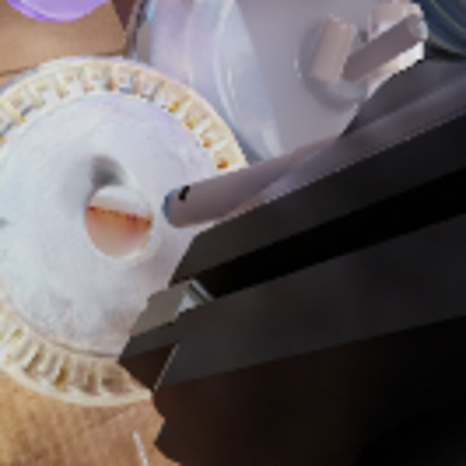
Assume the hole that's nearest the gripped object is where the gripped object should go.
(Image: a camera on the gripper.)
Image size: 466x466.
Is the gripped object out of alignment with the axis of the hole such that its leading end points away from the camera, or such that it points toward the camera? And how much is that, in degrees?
0°

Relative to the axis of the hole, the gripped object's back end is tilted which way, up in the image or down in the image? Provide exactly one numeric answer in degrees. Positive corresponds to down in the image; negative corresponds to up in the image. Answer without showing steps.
-1

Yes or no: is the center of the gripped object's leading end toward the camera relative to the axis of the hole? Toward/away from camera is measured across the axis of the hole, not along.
no
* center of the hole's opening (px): (120, 221)
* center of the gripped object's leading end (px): (180, 208)
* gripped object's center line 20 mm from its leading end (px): (211, 200)
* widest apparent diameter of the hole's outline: 75 px
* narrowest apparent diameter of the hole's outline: 69 px
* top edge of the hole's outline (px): (112, 184)
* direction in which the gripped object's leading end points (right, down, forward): [-0.56, 0.21, 0.80]
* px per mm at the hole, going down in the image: 2.7

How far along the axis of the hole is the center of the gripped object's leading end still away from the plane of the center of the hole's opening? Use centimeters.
Can't tell exactly from this far: about 0.90 to 3.60 cm. A closer look would help.
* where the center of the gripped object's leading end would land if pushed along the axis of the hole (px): (139, 218)
